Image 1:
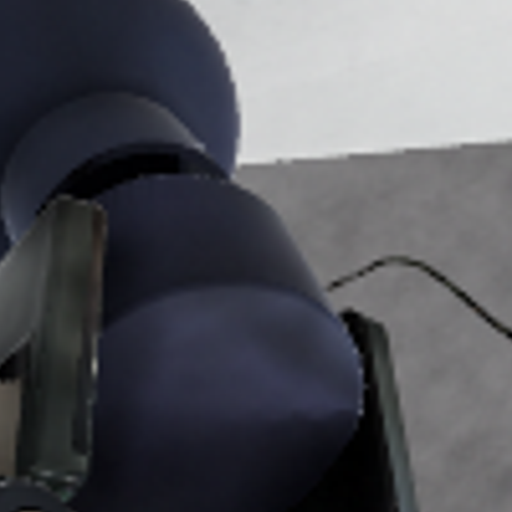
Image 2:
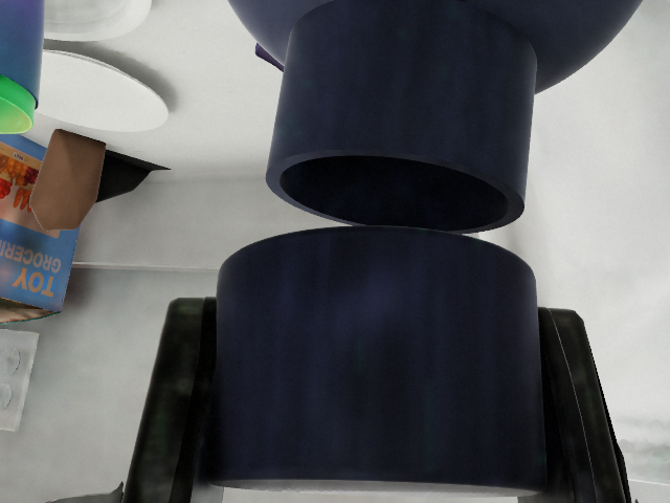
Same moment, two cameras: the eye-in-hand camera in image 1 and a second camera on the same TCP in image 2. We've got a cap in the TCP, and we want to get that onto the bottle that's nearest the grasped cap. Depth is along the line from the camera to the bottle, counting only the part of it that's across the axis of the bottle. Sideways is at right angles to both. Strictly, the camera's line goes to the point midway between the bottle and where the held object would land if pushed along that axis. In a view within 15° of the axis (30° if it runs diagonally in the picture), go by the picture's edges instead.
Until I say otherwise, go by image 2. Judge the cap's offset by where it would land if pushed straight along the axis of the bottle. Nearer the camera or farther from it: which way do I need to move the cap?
Farther from it.

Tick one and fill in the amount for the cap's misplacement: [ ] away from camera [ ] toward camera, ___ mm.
Toward camera, 1.5 mm

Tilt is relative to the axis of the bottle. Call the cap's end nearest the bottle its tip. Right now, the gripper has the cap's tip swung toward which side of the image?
Left

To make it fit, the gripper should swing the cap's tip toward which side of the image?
Right

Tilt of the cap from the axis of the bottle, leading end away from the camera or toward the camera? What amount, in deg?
Away, 6 deg

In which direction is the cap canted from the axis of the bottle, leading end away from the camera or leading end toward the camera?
Away
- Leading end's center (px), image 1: (164, 295)
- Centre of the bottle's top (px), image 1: (138, 245)
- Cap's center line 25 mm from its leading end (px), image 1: (200, 411)
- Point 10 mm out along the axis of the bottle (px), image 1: (158, 277)
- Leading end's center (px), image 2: (375, 279)
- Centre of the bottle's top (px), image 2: (392, 198)
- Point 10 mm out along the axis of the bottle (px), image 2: (383, 266)
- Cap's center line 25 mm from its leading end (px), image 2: (372, 469)
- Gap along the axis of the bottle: 1.23 cm
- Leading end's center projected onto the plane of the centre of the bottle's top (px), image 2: (386, 194)
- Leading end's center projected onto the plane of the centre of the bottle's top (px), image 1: (139, 254)
